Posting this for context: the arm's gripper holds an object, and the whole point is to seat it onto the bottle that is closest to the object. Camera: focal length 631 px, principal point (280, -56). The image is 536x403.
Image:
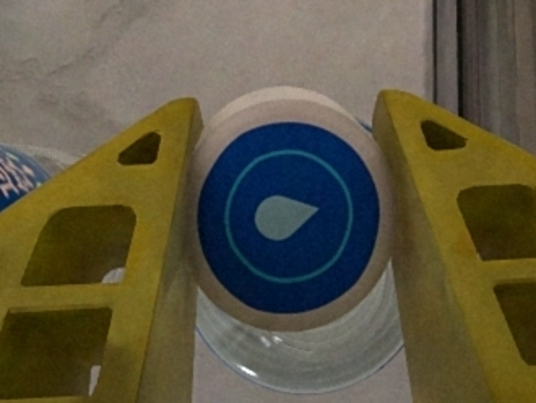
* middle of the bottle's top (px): (316, 270)
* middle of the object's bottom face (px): (283, 186)
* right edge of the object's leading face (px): (380, 185)
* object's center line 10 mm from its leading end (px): (286, 204)
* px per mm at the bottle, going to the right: 6.1
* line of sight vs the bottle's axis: 8°
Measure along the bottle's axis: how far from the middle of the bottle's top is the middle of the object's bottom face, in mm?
Can't tell exactly from nearly end-on: roughly 1 to 14 mm. A look from the side would settle it.
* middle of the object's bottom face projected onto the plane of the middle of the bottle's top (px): (282, 185)
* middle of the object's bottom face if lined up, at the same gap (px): (320, 279)
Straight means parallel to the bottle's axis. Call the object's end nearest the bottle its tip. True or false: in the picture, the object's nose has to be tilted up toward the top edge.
False
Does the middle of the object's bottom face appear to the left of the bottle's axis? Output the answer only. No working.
yes
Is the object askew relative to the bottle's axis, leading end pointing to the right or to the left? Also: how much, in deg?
2° left
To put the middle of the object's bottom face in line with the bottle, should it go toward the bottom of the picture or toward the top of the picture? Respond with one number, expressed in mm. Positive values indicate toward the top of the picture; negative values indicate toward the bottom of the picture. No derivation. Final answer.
-13.0
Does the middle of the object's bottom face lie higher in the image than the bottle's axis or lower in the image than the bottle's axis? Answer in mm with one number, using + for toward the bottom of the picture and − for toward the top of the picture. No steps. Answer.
-13.0
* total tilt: 12°
